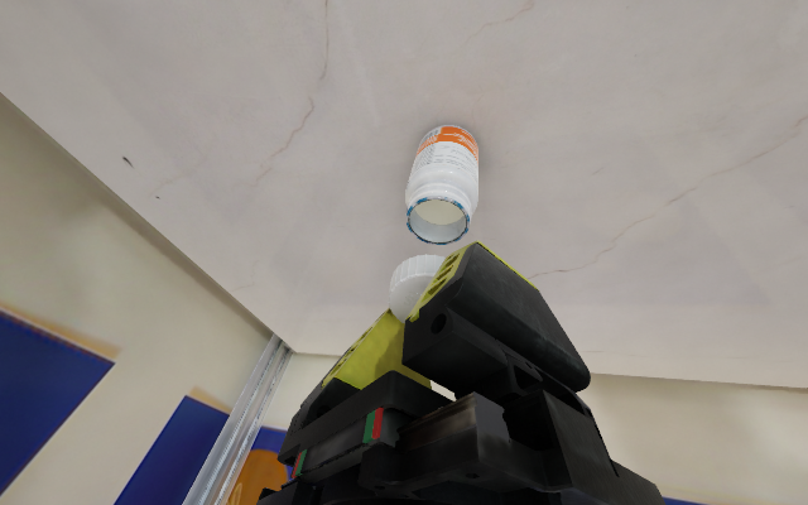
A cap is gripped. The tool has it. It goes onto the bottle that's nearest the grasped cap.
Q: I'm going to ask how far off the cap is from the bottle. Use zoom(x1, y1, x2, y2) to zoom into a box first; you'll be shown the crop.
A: zoom(340, 170, 520, 350)
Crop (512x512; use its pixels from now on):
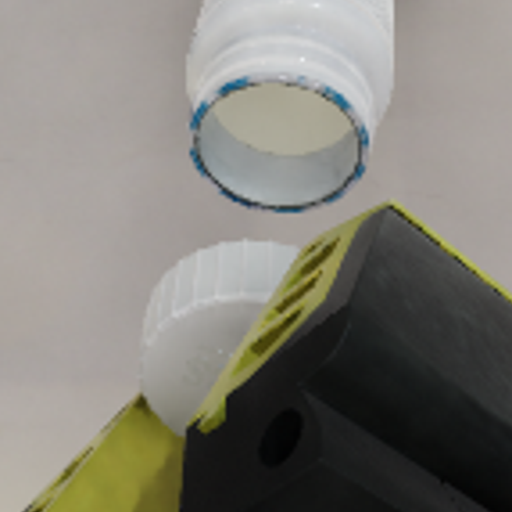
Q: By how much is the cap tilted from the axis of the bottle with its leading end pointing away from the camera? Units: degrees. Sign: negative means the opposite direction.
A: 11
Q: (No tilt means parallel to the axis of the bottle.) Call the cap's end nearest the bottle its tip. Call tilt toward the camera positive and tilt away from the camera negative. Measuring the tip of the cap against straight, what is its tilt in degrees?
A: -11°
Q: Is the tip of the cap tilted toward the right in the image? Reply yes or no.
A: no
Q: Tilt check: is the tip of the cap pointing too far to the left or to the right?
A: left
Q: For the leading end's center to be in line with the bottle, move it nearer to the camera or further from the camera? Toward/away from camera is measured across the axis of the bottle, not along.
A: nearer
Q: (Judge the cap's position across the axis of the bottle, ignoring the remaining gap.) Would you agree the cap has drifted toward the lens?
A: No
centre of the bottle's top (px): [276, 150]
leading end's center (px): [254, 326]
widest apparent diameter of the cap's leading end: 219 px
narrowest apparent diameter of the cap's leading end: 162 px
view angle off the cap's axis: 43°
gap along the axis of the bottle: 27 mm
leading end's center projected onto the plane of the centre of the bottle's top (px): [269, 225]
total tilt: 12°
